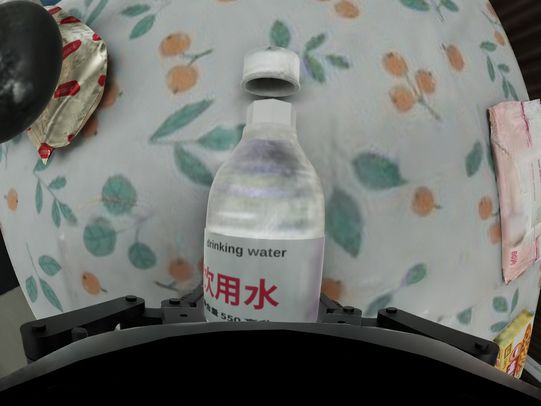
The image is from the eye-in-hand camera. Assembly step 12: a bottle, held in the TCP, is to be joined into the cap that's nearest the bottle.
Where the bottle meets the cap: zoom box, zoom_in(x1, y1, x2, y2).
zoom_in(150, 20, 420, 290)
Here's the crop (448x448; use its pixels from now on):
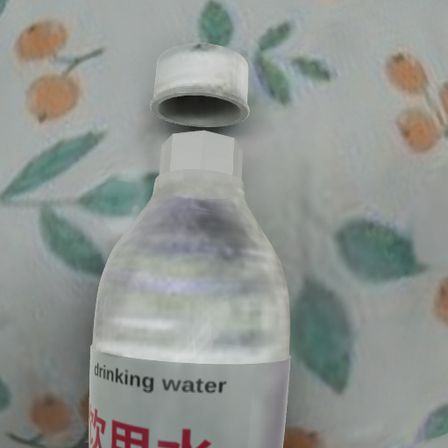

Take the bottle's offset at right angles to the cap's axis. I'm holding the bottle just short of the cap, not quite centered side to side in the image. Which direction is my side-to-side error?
Rightward.

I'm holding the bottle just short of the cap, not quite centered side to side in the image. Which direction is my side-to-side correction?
Leftward.

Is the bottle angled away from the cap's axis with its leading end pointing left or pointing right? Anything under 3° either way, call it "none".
none

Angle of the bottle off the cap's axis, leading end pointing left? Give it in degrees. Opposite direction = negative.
0

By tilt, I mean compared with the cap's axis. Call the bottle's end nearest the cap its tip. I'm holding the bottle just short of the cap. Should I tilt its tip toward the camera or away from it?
Toward the camera.

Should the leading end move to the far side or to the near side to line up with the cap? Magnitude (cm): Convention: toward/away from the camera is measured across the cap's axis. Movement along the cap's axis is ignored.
0.08 cm to the near side
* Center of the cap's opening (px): (199, 111)
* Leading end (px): (202, 146)
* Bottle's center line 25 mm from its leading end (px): (197, 222)
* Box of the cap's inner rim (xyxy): [158, 95, 241, 125]
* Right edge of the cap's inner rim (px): (241, 114)
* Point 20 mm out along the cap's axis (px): (195, 170)
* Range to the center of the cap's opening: 13.7 cm
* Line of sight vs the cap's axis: 69°
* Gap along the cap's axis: 1.18 cm
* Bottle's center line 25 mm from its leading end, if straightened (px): (197, 224)
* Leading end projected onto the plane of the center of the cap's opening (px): (204, 112)
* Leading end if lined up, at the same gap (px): (197, 145)
